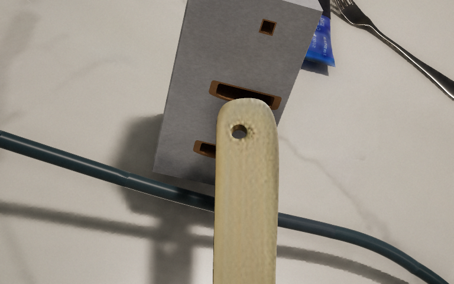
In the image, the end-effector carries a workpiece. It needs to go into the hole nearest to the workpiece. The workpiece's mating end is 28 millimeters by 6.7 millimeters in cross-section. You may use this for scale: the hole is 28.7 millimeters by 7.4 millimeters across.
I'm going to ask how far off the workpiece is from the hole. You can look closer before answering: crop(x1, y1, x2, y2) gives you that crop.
crop(150, 14, 420, 284)
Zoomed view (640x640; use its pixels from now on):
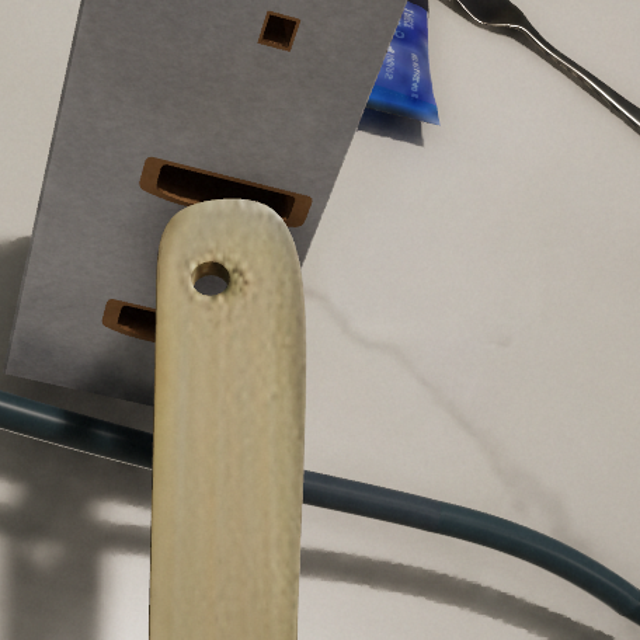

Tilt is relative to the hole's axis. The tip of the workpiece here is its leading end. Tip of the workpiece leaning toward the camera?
Yes

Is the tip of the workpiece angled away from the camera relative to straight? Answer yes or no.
no

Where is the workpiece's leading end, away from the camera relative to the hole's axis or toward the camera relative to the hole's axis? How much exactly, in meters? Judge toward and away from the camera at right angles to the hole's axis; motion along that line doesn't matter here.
toward, 0.0025 m

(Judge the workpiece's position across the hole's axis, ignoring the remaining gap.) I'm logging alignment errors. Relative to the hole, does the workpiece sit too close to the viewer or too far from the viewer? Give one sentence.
It sits too close to the viewer.

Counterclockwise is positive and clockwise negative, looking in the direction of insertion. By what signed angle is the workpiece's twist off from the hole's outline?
+16°

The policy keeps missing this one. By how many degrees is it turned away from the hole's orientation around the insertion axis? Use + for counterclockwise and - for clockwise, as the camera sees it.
16°

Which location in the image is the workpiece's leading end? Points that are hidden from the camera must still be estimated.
(227, 204)

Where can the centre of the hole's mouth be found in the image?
(224, 195)

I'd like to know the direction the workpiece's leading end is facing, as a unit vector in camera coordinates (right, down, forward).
[0.01, -0.90, 0.44]

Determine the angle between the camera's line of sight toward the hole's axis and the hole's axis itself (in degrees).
28°

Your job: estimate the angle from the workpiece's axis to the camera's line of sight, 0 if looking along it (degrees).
59°

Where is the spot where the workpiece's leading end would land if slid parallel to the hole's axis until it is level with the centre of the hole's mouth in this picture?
(227, 185)
